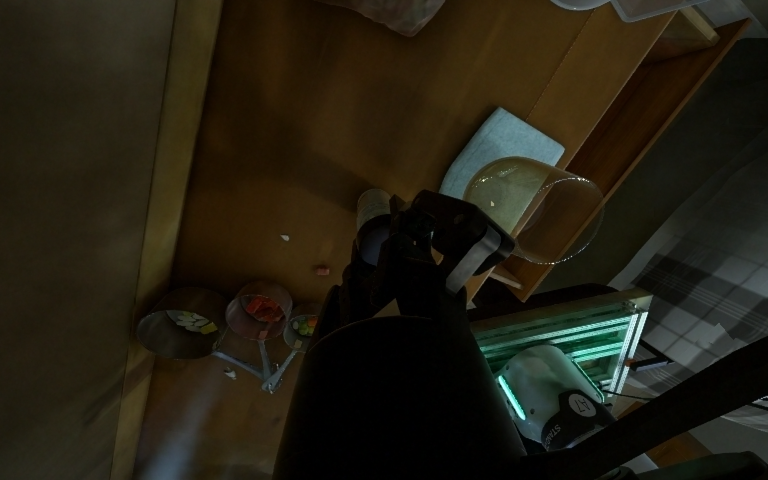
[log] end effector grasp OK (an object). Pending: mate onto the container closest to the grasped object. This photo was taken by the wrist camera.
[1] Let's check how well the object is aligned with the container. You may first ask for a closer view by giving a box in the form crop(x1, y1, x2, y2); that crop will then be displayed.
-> crop(320, 190, 420, 290)
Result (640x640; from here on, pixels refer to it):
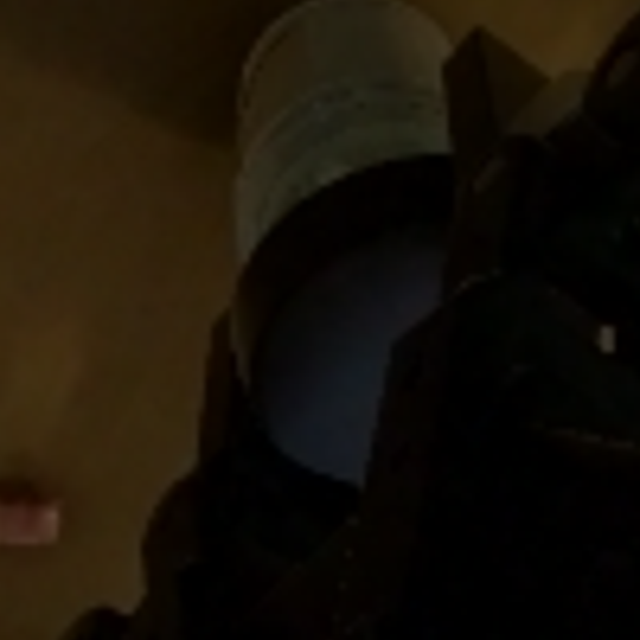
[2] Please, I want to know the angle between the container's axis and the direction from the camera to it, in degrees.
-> 21.0 degrees
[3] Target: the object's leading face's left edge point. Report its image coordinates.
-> (235, 350)
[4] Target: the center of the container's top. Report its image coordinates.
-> (391, 263)
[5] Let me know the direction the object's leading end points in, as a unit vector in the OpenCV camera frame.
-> [-0.26, -0.66, 0.70]
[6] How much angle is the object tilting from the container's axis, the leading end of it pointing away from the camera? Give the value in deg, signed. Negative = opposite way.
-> -21.8
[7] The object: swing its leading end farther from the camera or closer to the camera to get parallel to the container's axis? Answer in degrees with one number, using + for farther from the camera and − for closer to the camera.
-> +21.8
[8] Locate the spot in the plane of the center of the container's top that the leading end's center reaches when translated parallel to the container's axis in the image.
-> (395, 259)
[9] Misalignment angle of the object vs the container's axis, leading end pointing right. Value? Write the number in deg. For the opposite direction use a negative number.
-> -5.3
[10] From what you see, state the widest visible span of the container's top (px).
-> 291 px
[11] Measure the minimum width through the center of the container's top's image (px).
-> 265 px
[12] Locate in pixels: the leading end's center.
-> (405, 297)
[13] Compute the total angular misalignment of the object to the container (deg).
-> 22.4 degrees
